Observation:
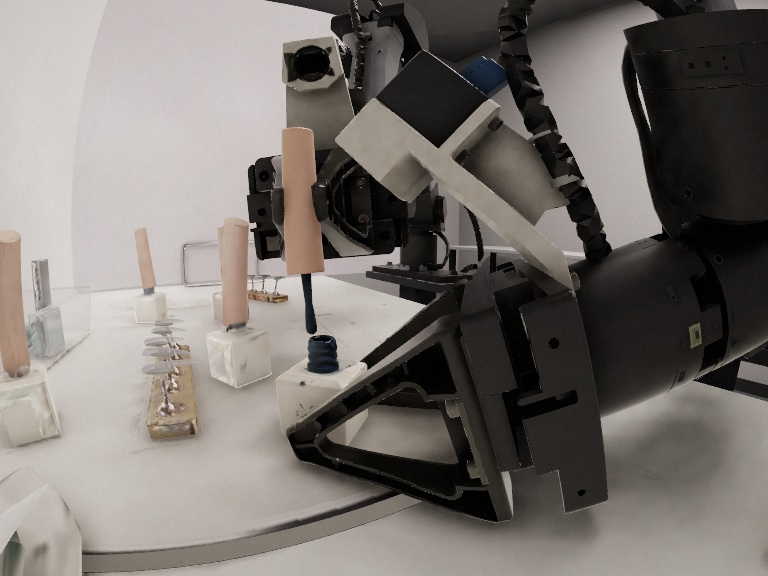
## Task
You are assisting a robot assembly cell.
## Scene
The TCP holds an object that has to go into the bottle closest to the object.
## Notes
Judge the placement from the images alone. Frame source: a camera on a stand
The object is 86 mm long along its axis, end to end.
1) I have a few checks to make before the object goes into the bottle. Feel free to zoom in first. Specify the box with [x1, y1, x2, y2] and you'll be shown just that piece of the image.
[280, 250, 380, 350]
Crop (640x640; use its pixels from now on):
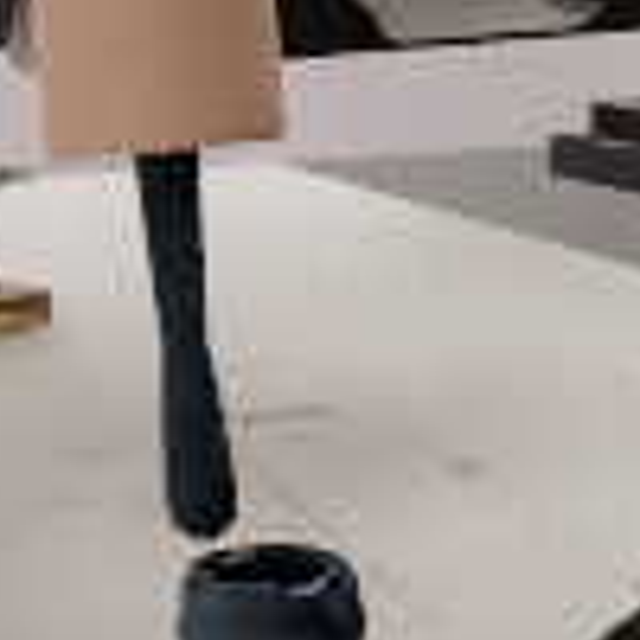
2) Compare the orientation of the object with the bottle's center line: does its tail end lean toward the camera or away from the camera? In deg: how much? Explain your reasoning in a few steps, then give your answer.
If it were straight, the object would be seen about 74° from end-on
It's seen about 79° from end-on
Its tail end leans 79 - 74 = 5° away from the camera, so its lower end points toward the camera
Answer: 5° away
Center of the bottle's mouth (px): (267, 566)
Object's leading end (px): (205, 538)
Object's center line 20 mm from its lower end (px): (172, 226)
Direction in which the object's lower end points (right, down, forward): [0.08, 0.99, 0.08]
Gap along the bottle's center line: 1.3 mm
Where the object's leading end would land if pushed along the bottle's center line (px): (206, 558)
